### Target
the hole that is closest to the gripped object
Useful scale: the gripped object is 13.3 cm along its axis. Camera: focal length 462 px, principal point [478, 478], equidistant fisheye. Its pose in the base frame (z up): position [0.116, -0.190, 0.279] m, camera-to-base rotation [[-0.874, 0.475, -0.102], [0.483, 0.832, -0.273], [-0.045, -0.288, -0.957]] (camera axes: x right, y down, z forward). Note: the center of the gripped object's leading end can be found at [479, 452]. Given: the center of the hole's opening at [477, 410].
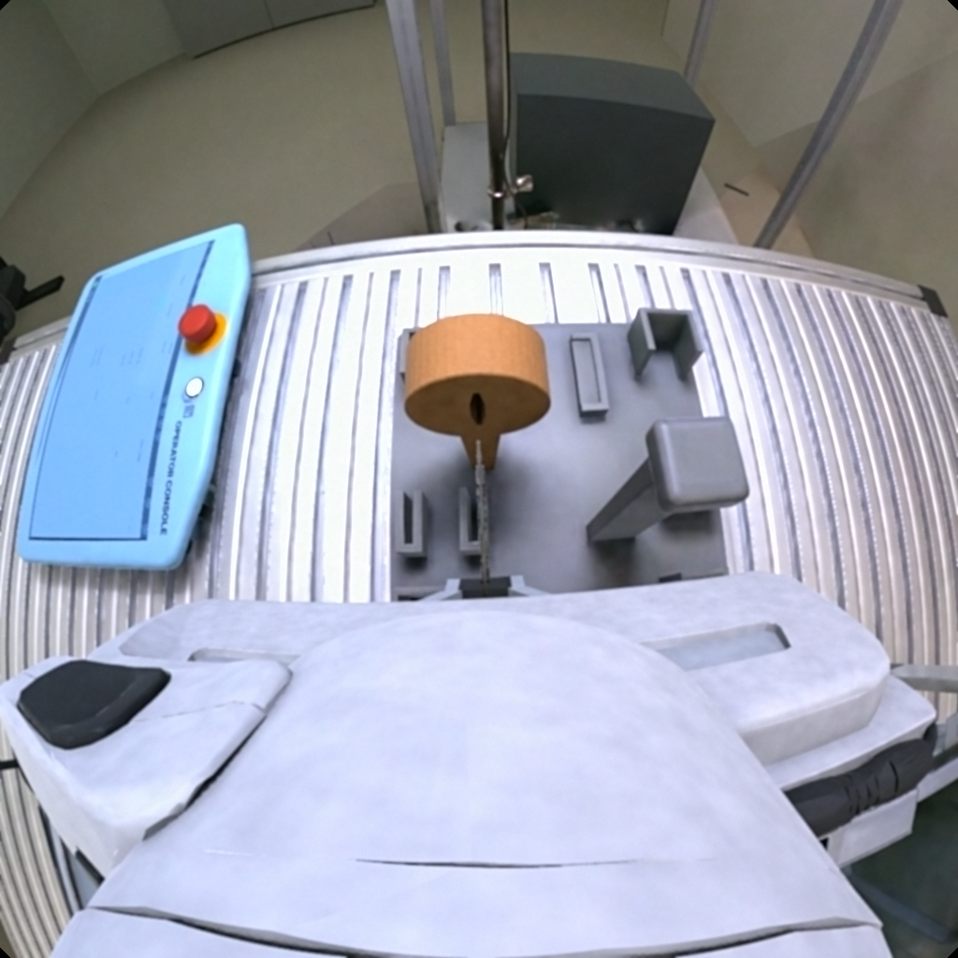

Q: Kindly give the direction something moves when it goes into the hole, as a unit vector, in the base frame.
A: [-0.46, -0.89, 0.00]

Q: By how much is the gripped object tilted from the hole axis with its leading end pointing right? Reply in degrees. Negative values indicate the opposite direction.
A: -1

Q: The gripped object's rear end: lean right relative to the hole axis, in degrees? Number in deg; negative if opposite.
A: 1

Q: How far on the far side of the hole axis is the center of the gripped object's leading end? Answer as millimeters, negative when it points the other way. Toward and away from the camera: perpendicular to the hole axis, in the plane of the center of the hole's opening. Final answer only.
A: 15

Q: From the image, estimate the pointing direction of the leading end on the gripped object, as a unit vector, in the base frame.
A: [-0.44, -0.90, 0.00]

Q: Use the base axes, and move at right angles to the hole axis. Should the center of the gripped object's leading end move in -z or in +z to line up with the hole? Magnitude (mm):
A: 15 mm +z

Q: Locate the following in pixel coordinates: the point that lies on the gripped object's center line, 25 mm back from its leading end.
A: [482, 506]

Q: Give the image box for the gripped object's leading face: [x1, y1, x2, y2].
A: [476, 440, 482, 463]

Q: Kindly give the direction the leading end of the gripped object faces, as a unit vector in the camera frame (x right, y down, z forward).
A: [-0.05, -0.96, 0.29]

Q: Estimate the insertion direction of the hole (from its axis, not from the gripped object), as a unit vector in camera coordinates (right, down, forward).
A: [-0.03, -0.96, 0.29]

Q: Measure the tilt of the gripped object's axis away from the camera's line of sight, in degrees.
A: 70

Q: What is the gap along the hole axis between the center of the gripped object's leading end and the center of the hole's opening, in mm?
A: 14

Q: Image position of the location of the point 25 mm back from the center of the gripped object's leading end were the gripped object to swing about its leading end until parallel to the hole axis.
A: [481, 506]

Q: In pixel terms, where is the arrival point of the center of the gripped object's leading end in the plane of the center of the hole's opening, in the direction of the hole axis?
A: [478, 424]

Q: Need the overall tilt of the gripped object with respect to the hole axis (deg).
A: 1
